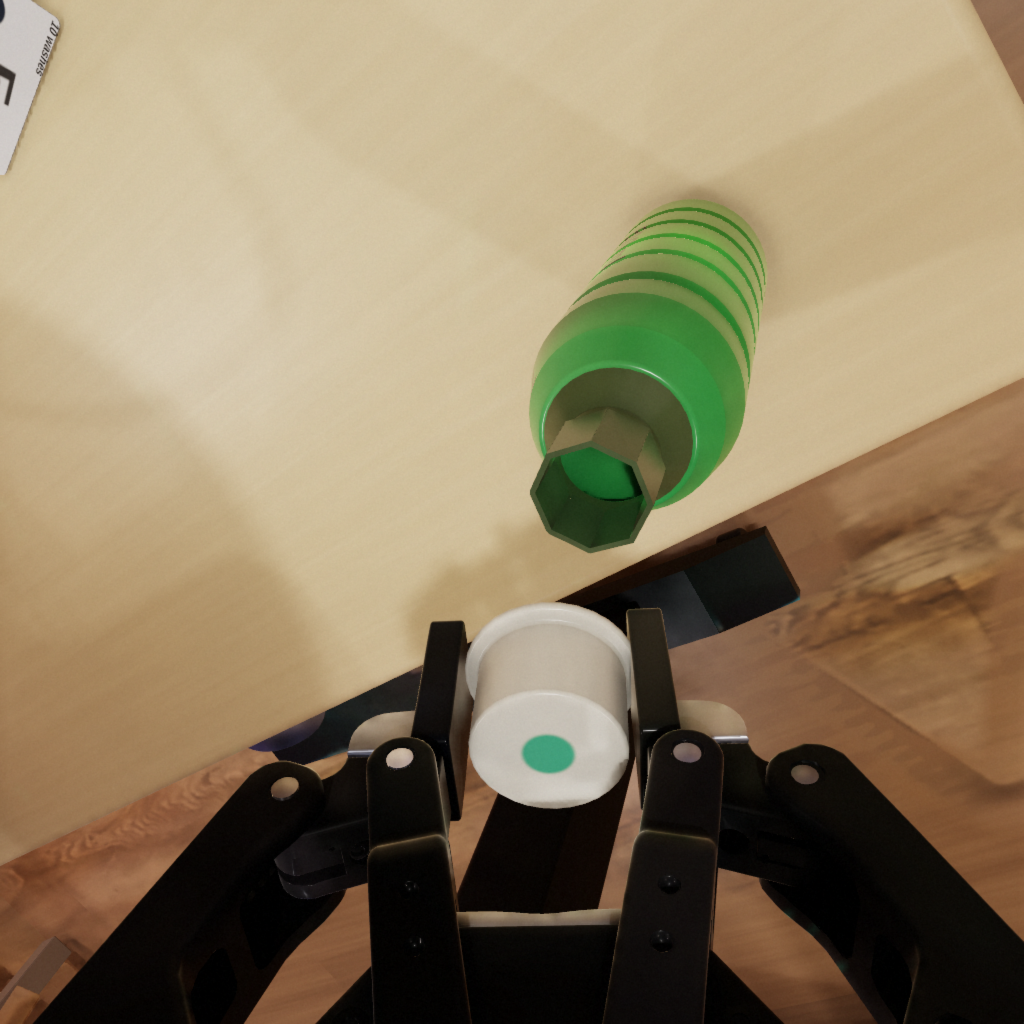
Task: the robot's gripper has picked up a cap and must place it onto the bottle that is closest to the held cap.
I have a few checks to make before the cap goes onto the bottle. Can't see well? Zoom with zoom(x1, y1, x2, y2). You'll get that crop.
zoom(280, 370, 750, 840)
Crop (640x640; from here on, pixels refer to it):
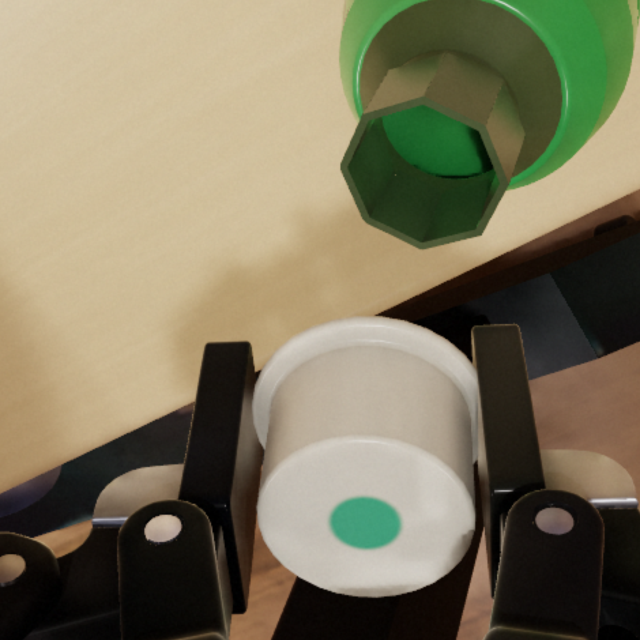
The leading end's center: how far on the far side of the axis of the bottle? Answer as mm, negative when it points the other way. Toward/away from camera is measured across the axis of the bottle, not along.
19
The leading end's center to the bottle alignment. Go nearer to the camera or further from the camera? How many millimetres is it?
19 mm nearer
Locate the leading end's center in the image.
(370, 409)
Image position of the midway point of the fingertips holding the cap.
(366, 380)
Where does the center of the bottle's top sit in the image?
(422, 175)
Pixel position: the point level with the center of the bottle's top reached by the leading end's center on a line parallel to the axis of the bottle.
(424, 275)
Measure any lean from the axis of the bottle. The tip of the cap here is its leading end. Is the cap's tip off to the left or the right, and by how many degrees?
The left, 12°
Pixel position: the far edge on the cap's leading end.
(334, 492)
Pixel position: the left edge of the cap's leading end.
(256, 376)
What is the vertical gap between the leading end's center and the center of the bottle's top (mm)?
40
